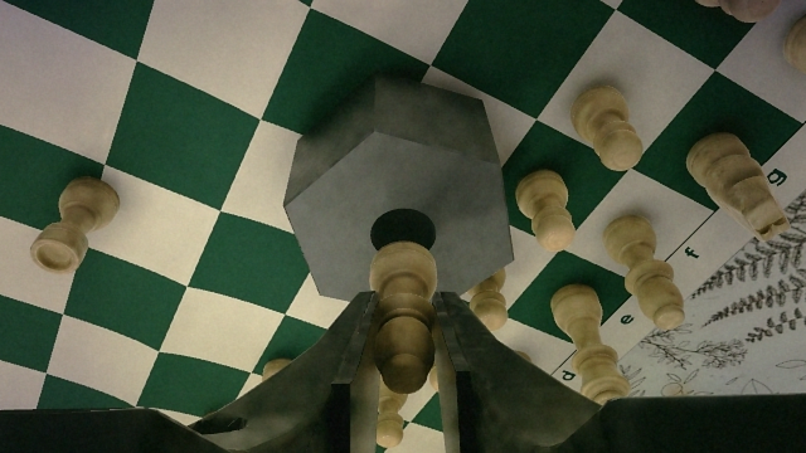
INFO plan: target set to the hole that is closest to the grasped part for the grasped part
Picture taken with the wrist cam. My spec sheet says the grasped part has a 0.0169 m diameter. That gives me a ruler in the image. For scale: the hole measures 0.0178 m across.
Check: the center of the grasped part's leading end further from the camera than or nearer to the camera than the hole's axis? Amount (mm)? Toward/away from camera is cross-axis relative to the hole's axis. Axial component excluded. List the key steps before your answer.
Leading end at [403, 269], hole at [403, 235]
Gap along the axis ≈ 12.1 mm
Pushed straight in, it lands at [402, 240]
Its miss has a component of 4.8 px further from the camera
Scale that way ≈ 2.9 px/mm
Offset = 4.8 / 2.9 = 1.7 mm
Answer: 1.7 mm further

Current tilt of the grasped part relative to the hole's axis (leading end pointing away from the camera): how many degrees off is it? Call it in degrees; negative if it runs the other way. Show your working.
If it were straight, the grasped part would be seen about 41° from end-on
It's seen about 31° from end-on
Its back end leans 41 - 31 = 10° nearer to the camera, so its leading end points further from the camera
Answer: +10

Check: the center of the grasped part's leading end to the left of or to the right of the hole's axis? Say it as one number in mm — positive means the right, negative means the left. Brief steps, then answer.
Leading end at [403, 269], hole at [403, 235]
Gap along the axis ≈ 12.1 mm
Pushed straight in, it lands at [402, 240]
Its miss has a component of 1.3 px to the left
Scale that way ≈ 3.67 px/mm
Offset = 1.3 / 3.67 = 0.4 mm
Answer: -0.4
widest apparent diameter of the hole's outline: 66 px
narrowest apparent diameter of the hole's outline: 52 px
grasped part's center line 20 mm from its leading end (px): [404, 314]
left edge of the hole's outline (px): [370, 236]
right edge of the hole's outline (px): [436, 233]
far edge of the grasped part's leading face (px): [404, 296]
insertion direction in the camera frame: [-0.02, -0.60, 0.80]
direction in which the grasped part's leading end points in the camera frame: [-0.01, -0.46, 0.89]
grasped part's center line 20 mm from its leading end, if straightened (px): [405, 325]
